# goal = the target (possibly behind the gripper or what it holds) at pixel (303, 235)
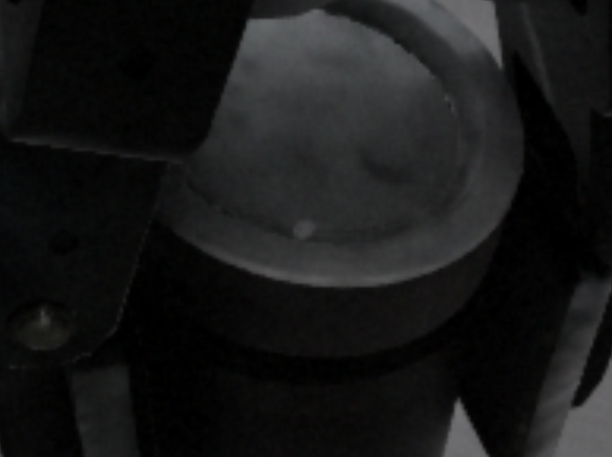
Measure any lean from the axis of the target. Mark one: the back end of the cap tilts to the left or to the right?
right
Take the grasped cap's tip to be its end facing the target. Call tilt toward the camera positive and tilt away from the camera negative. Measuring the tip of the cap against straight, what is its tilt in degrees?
-6°
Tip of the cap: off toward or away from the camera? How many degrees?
Away, 6°
